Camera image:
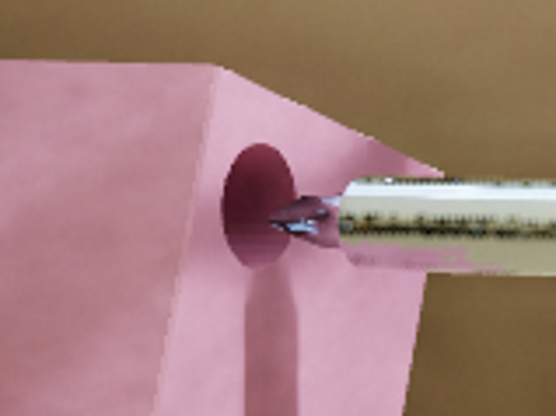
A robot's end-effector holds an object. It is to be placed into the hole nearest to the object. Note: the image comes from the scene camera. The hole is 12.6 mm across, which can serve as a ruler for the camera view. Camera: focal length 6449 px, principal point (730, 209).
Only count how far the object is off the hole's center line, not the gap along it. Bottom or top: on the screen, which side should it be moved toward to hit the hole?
top

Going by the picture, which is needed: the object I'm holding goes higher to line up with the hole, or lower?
higher

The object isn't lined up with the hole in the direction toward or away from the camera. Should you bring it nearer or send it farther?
Nearer
